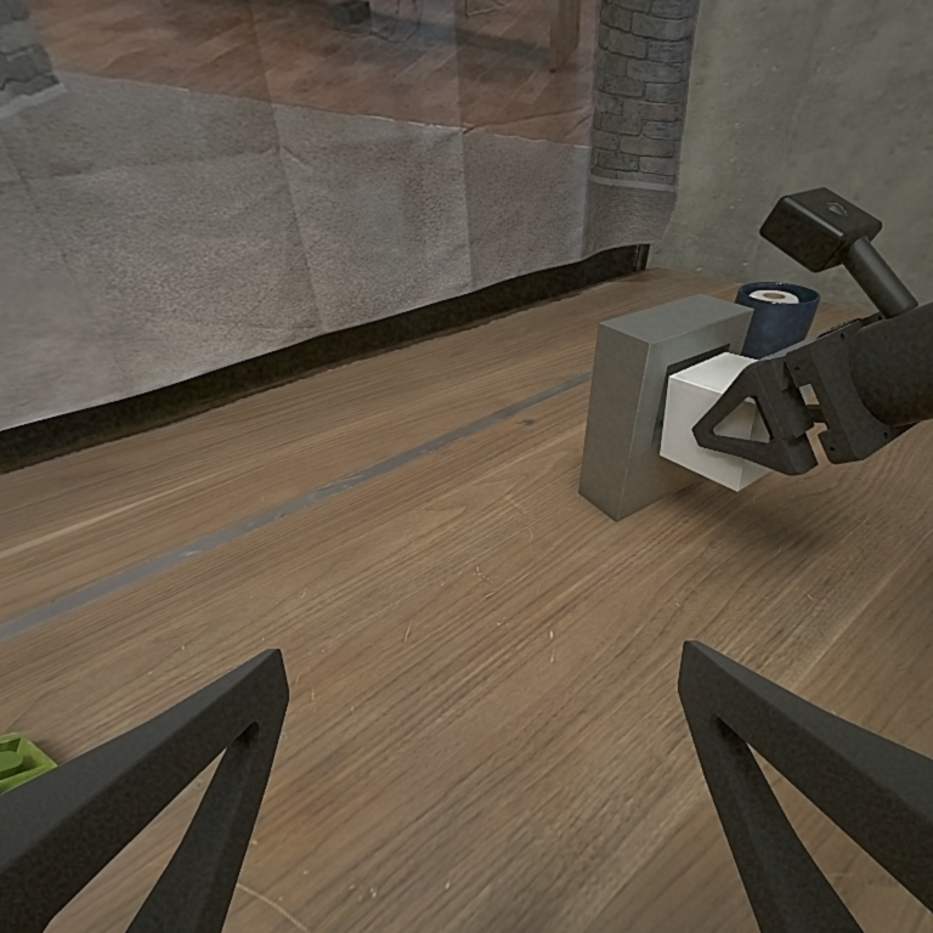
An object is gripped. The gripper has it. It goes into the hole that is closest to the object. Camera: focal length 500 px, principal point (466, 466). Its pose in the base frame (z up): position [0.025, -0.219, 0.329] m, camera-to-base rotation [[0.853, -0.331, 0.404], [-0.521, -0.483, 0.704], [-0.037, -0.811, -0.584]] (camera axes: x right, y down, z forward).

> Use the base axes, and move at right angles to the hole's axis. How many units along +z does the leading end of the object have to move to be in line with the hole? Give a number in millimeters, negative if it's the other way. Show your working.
Move down in the image ≈ -3.7 mm, along [-0.51, 0.00, -0.86]
Move farther from the camera ≈ 0.1 mm, along [0.86, 0.00, -0.51]
z: -3.7 × -0.86 + 0.1 × -0.51 = 3.1 mm
Answer: 3.1
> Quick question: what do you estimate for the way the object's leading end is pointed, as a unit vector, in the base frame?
[-0.02, 1.00, -0.09]
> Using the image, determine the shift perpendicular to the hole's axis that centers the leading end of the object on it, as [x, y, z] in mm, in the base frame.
[2.0, 0.0, 3.1]
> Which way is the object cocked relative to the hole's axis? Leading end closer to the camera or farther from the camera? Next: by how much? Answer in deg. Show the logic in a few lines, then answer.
Leading end at (692, 404)
50 mm back along its center line: (755, 426)
If it were straight, that would be at (752, 432)
The difference has a component of 0.9 px closer to the camera
At about 0.61 px/mm, that's 0.9 / 0.61 = 1.5 mm
Its back end leans asin(1.5 / 50) = 2° that way, so its leading end points farther from the camera
Answer: Farther, 2°
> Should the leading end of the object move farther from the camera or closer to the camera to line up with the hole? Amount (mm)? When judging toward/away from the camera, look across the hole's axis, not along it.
Farther, 0.1 mm
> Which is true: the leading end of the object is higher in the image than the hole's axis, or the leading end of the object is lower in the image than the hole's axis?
Lower
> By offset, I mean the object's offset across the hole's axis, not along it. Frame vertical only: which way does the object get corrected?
Toward the top
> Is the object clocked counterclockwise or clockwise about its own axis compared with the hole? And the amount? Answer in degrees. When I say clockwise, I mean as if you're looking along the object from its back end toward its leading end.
Counterclockwise, 1°
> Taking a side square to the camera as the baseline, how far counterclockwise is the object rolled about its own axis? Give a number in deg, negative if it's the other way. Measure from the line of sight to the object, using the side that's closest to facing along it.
30
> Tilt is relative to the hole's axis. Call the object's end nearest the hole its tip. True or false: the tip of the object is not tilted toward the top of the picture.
True
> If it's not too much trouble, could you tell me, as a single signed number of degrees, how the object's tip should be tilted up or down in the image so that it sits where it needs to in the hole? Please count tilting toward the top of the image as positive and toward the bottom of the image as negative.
+5°
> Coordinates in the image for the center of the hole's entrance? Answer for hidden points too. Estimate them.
(689, 397)
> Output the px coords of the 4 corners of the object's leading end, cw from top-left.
(668, 376), (725, 351), (712, 428), (659, 455)
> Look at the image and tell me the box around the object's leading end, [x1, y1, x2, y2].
[659, 351, 725, 455]
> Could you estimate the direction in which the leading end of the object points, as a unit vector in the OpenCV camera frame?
[-0.53, -0.40, 0.75]
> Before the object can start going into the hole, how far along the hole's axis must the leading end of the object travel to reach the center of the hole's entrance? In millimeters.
5.1 mm
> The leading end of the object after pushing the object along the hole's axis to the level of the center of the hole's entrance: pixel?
(686, 401)
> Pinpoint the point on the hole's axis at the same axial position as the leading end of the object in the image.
(694, 399)
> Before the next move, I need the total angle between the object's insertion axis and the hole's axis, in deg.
5°
